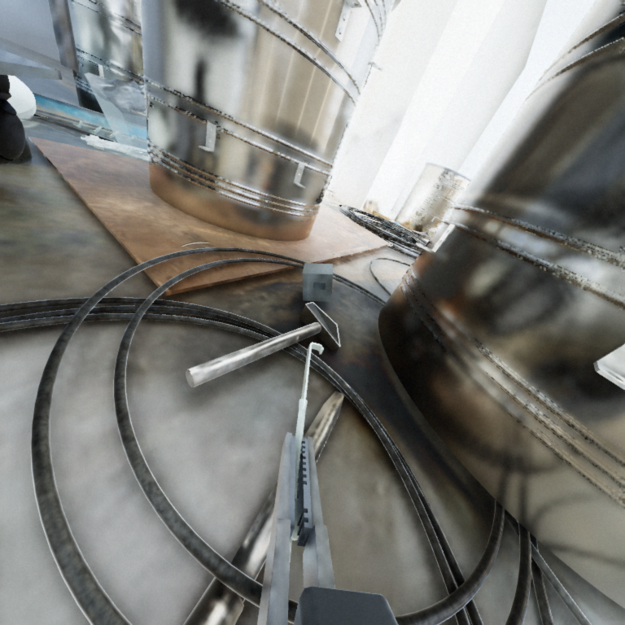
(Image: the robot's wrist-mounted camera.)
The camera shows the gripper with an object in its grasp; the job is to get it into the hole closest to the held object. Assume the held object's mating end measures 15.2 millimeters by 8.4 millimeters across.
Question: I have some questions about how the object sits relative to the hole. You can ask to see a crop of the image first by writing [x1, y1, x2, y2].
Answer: [220, 240, 400, 420]
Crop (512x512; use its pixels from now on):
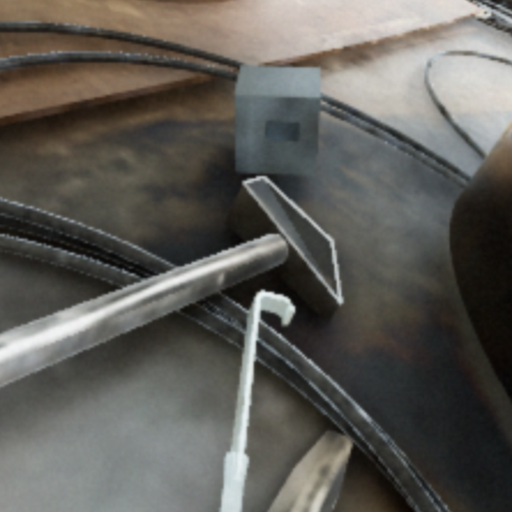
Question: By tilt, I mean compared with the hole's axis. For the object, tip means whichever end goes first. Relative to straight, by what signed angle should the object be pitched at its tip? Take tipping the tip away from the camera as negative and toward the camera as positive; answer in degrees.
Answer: -4°
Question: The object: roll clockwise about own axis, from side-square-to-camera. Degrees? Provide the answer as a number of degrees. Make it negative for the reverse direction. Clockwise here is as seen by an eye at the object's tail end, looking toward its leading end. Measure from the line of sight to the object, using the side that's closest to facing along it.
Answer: 15
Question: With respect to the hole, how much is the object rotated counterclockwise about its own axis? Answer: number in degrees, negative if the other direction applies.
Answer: -18
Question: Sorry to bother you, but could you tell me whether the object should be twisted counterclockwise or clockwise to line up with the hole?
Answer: Counterclockwise
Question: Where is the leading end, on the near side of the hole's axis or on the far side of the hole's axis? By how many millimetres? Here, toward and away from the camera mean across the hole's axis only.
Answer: 1.8 mm to the near side
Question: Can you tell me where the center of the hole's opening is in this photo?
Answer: (281, 131)
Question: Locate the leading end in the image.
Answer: (272, 300)
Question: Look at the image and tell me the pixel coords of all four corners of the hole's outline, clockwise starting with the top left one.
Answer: (265, 121), (299, 122), (298, 141), (264, 140)
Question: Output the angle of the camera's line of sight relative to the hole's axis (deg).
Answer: 28
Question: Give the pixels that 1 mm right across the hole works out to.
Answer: 1.8
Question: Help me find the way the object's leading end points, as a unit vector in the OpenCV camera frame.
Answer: [0.08, -0.62, 0.78]
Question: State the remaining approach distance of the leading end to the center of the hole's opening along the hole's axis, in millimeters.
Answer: Unclear from this far: probably 124 to 159 mm. A closer look would settle it.
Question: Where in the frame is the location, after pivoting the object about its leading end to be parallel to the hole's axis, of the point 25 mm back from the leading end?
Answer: (268, 352)
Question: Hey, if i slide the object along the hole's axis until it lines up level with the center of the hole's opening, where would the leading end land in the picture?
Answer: (283, 128)
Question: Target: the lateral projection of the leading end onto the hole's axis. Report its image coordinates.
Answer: (270, 303)
